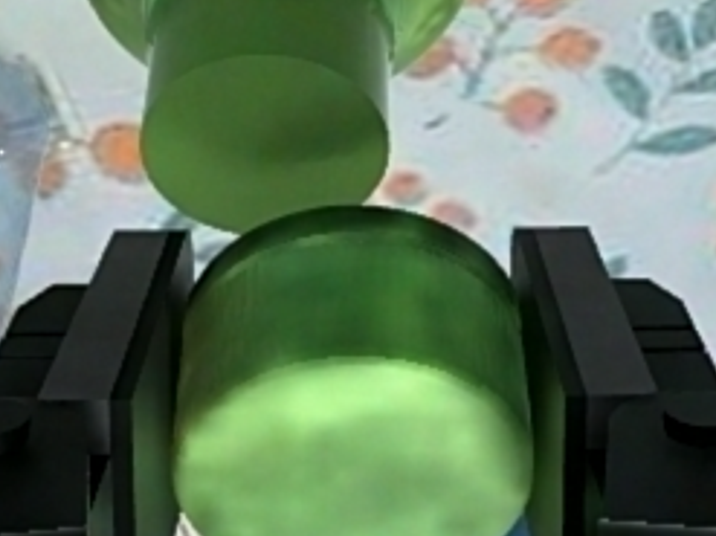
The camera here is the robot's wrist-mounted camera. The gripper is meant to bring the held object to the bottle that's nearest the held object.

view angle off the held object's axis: 46 degrees
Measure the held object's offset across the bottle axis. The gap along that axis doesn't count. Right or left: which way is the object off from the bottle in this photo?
It's off to the right.
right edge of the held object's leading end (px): [522, 333]
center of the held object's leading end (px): [353, 330]
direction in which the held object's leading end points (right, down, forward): [-0.02, -0.52, 0.85]
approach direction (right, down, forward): [-0.02, -0.58, 0.82]
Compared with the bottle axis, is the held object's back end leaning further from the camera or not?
no
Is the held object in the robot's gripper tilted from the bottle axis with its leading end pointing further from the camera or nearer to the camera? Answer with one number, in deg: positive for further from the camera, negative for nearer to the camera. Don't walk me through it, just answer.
4
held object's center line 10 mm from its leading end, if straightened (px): [353, 423]
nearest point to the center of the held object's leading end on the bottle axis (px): [253, 329]
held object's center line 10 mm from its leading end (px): [353, 418]
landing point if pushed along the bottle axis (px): [354, 150]
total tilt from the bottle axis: 4 degrees
